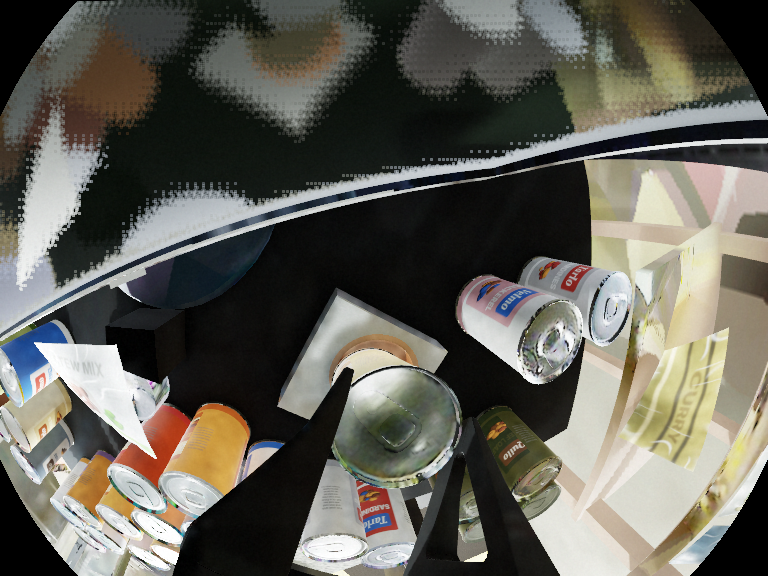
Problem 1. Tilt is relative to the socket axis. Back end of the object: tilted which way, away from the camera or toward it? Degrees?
Toward the camera, 19°
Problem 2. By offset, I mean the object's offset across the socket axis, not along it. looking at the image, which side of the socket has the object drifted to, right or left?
left
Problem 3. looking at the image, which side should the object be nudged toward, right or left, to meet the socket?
right
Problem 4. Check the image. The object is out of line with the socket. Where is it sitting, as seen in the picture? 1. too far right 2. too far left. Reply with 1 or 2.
2
